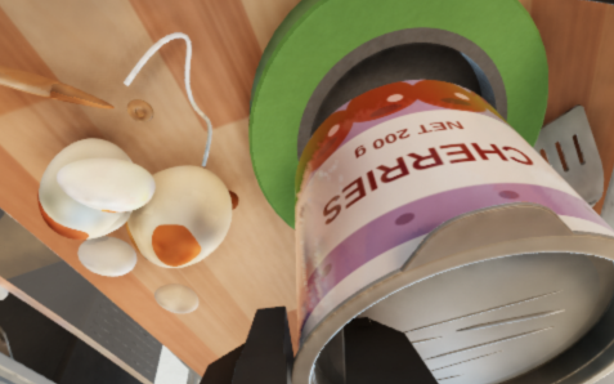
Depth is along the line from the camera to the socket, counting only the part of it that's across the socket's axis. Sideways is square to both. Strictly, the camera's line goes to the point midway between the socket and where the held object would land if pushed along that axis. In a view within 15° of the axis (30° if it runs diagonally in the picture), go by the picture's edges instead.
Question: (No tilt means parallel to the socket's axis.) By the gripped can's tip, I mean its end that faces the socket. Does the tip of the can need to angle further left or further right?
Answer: Further left
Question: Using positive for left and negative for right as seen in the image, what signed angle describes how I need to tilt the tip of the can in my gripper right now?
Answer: 4°
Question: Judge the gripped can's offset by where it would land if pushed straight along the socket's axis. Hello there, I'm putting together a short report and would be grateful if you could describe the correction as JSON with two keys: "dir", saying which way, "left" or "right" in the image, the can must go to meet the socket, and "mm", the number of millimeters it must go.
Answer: {"dir": "right", "mm": 7.1}
